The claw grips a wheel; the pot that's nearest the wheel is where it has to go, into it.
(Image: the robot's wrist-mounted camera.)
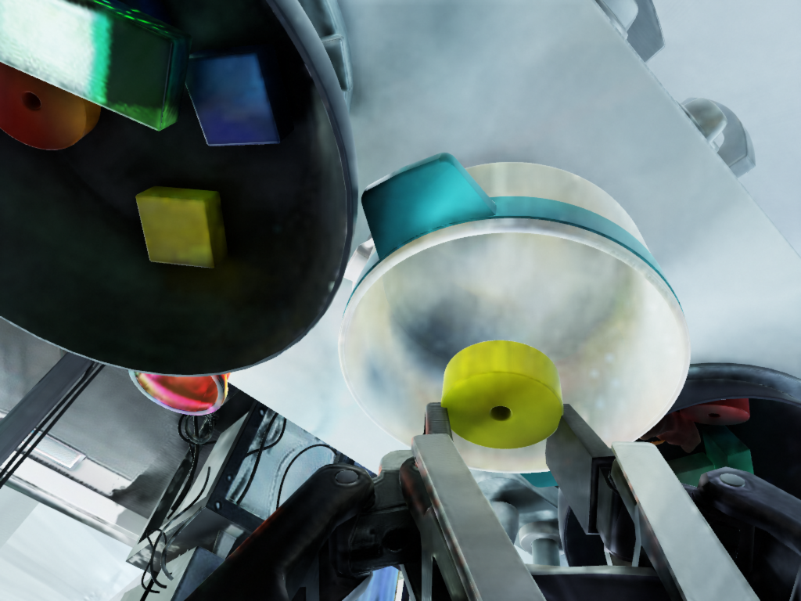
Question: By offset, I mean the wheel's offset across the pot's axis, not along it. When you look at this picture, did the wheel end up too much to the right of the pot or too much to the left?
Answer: left
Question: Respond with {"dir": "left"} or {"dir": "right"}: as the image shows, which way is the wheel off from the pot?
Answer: {"dir": "left"}
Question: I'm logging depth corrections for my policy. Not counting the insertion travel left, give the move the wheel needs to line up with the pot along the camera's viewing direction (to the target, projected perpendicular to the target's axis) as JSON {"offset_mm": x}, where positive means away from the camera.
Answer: {"offset_mm": 13.2}
